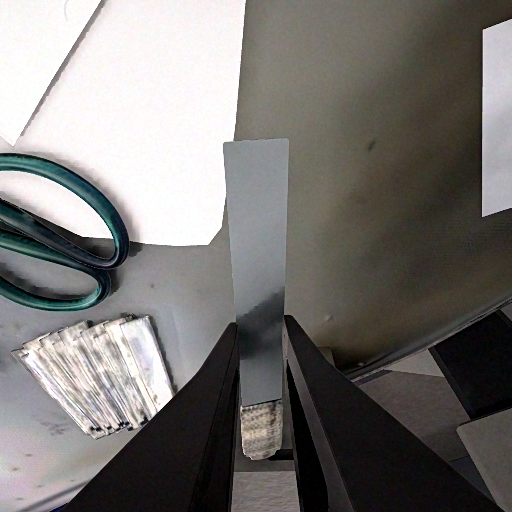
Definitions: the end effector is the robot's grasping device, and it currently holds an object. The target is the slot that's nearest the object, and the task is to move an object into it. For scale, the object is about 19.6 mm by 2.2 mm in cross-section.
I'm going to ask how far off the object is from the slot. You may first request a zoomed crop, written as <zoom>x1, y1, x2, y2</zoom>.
<zoom>170, 322, 360, 512</zoom>
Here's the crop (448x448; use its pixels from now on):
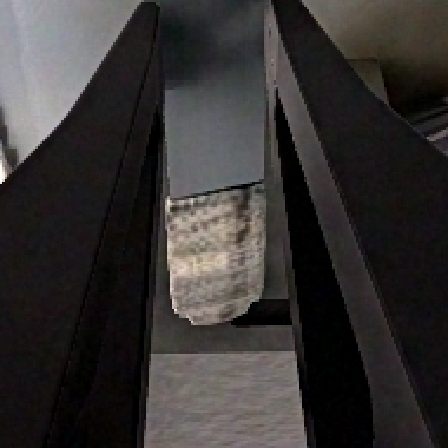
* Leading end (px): (219, 317)
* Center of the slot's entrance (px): (278, 312)
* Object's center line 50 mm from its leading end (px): (215, 166)
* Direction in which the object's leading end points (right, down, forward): [0.02, 0.86, 0.51]
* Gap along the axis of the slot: 12 mm
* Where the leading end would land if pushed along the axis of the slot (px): (220, 345)

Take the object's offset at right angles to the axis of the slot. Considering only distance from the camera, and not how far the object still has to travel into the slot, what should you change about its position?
Move it farther from the camera

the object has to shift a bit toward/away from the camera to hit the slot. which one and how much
away, 7 mm

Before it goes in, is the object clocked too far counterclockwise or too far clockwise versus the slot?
counterclockwise

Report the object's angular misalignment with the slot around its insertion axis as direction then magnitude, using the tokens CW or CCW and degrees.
CCW 12

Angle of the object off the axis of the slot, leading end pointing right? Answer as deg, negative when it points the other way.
-1

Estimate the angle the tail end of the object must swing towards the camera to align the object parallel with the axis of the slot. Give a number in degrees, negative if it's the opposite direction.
1

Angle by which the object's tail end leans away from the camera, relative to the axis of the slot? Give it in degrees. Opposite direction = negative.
1

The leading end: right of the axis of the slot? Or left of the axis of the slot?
Left

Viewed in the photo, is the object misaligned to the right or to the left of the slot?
Left

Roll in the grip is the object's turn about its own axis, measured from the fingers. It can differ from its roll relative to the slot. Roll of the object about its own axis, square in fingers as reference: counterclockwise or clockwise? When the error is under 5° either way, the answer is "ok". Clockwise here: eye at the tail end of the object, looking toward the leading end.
Counterclockwise
